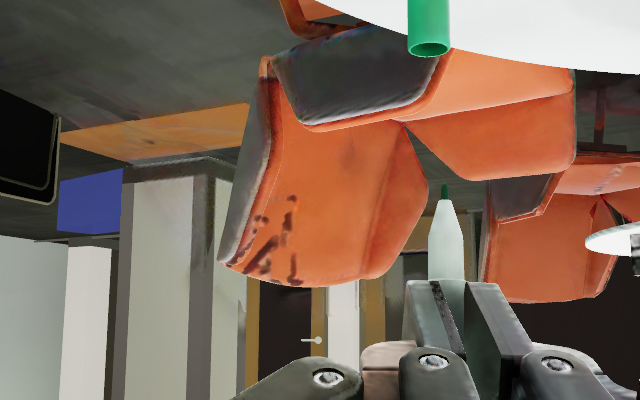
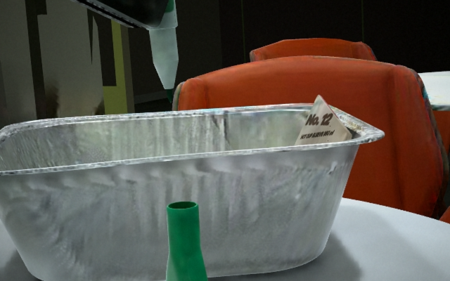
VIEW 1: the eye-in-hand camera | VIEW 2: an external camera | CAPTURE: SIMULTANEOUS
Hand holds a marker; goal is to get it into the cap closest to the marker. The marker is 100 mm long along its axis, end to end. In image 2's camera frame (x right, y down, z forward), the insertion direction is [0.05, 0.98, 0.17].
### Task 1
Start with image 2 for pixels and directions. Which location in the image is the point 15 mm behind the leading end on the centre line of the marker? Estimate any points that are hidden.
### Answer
(165, 58)
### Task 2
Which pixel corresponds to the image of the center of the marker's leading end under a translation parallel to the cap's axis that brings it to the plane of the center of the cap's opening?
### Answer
(177, 203)
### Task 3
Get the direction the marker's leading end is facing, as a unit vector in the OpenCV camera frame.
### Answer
[0.10, 0.97, 0.21]
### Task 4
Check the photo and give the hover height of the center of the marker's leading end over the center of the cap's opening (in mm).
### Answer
34 mm
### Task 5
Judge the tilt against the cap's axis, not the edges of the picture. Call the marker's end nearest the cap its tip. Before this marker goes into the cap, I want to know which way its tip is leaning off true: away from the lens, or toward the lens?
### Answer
Away from the lens
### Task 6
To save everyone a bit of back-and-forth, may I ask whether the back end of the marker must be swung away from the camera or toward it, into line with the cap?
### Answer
Away
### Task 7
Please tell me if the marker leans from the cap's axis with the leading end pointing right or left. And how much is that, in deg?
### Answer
Right, 3 degrees
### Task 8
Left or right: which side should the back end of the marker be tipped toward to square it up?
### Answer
Right
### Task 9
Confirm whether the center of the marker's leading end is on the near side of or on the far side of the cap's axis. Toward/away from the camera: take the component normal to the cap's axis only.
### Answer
Far side
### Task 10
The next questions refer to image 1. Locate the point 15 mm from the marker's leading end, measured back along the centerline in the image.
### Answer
(445, 241)
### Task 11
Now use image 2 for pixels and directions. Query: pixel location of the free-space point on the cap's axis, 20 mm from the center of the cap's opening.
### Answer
(178, 146)
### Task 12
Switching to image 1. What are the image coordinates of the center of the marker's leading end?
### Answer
(444, 180)
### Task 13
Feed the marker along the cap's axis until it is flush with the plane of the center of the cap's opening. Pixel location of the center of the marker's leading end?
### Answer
(442, 49)
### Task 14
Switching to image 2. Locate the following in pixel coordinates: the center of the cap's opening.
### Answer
(182, 205)
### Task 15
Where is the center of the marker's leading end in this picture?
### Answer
(170, 103)
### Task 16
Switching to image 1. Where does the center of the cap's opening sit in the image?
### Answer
(429, 49)
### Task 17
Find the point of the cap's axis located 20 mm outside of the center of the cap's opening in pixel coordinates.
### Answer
(430, 126)
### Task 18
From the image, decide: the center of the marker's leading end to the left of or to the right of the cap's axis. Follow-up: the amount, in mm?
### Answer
Right, 3 mm
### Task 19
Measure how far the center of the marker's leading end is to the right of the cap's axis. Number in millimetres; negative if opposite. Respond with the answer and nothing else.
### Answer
3
